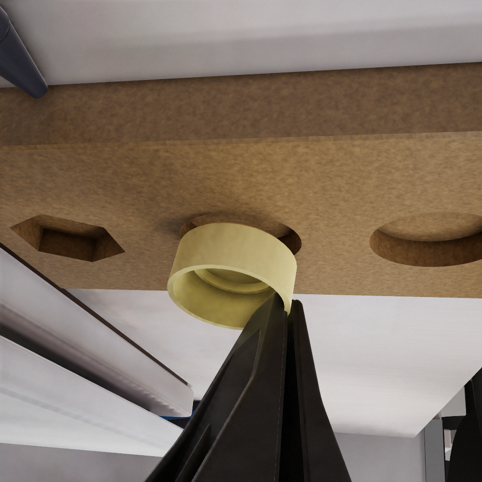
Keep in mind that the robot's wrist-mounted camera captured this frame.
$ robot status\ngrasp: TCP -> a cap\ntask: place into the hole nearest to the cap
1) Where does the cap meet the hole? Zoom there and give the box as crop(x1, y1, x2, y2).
crop(160, 110, 420, 370)
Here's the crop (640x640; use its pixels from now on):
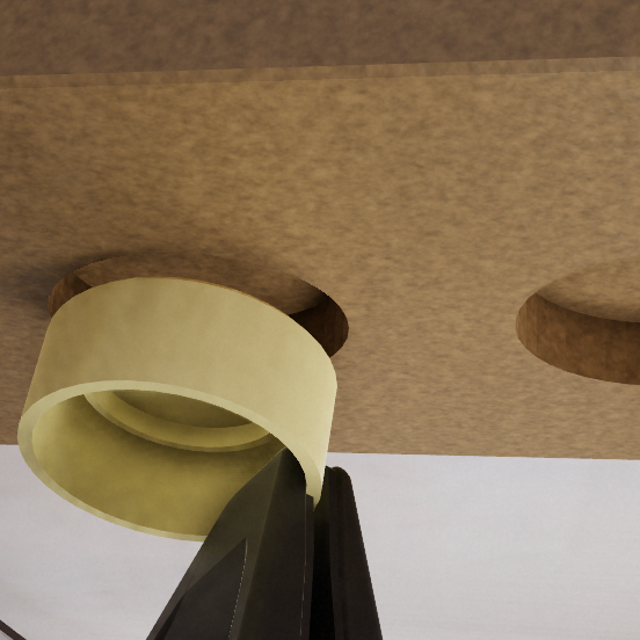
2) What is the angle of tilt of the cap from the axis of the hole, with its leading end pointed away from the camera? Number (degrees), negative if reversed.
11
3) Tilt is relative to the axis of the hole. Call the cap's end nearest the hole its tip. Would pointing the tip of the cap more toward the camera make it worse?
No
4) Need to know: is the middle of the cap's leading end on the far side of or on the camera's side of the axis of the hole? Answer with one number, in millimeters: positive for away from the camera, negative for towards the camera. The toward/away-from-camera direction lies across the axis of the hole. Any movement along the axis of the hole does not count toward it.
-3.5
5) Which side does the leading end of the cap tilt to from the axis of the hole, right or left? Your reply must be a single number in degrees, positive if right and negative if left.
6
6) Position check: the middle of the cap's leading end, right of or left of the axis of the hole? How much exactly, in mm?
left, 0.2 mm
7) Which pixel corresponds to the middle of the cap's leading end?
(191, 361)
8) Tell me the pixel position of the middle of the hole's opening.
(197, 322)
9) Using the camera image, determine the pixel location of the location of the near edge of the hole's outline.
(204, 254)
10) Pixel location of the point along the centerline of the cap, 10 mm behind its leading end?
(173, 442)
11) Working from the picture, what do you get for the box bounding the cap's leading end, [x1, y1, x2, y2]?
[48, 269, 337, 440]
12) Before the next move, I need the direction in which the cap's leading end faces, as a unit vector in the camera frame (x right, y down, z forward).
[0.18, -0.80, 0.57]
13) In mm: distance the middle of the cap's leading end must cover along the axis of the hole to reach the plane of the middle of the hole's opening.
6.2 mm
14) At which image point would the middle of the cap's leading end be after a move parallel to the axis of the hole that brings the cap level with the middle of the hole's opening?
(197, 308)
